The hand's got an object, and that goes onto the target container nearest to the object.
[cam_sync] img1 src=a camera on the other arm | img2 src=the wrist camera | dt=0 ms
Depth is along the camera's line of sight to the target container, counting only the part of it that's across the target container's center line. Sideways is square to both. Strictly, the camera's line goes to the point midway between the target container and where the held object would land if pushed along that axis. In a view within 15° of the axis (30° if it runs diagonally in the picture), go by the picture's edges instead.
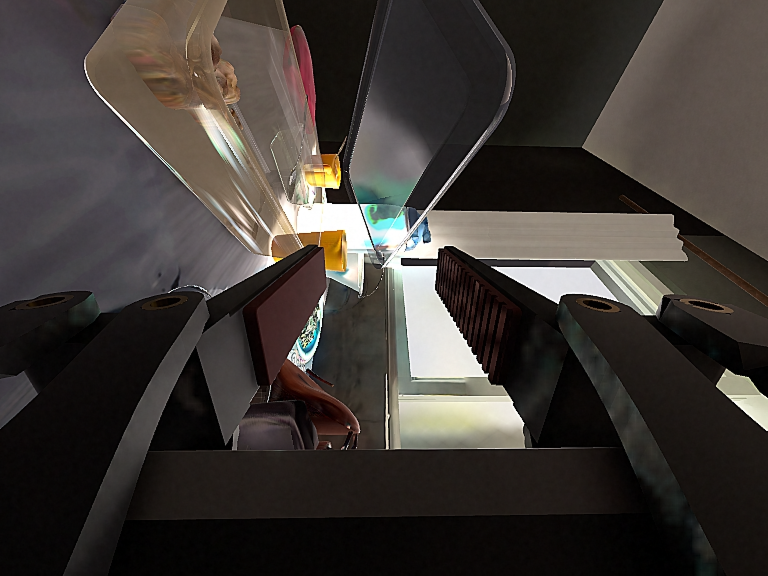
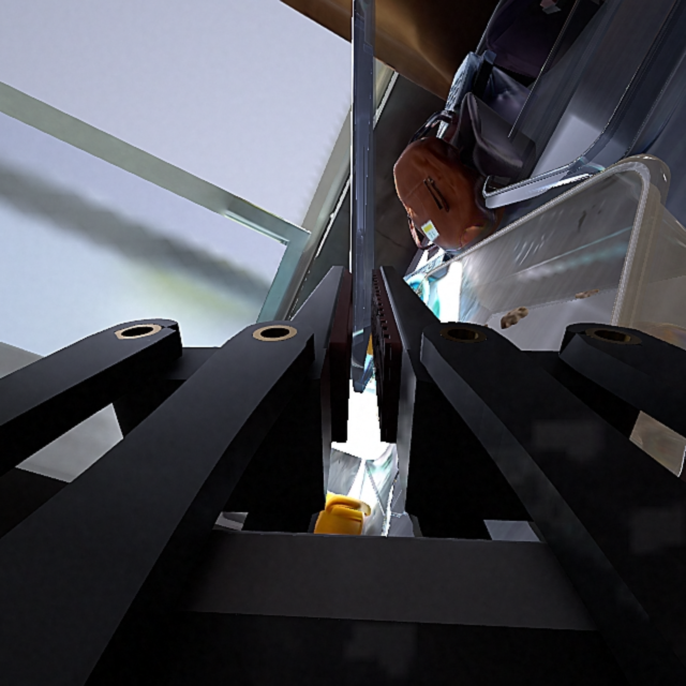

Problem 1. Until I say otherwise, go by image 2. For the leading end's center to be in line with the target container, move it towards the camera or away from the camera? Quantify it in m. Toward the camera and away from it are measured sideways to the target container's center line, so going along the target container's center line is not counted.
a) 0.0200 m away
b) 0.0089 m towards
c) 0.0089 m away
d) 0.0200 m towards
c
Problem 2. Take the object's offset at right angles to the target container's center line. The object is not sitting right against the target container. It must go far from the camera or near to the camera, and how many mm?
Far from the camera, by 8.9 mm.
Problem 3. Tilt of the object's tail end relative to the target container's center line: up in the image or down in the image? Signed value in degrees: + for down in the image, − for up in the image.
+25
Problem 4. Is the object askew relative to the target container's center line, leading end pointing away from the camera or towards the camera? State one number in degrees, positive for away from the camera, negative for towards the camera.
-9
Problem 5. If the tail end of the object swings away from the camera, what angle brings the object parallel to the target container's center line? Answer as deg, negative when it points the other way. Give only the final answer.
-9
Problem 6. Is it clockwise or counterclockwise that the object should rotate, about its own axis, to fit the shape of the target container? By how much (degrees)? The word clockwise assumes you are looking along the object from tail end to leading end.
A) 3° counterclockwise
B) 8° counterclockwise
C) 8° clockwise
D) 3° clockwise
D
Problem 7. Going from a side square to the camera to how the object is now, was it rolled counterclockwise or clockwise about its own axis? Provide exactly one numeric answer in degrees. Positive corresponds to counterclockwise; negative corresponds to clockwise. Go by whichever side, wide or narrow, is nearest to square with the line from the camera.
+24
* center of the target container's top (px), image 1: [297, 151]
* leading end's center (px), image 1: [383, 149]
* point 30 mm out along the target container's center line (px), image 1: [324, 151]
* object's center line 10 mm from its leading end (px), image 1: [392, 149]
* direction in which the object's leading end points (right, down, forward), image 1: [-0.89, 0.20, -0.41]
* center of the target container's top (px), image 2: [460, 332]
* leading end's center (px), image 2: [367, 263]
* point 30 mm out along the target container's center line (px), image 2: [428, 317]
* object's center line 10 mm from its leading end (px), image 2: [353, 263]
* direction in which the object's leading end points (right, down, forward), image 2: [1.00, 0.01, -0.05]
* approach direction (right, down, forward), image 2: [0.90, 0.38, 0.19]
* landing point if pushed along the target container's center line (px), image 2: [475, 315]
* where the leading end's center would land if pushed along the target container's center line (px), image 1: [291, 147]
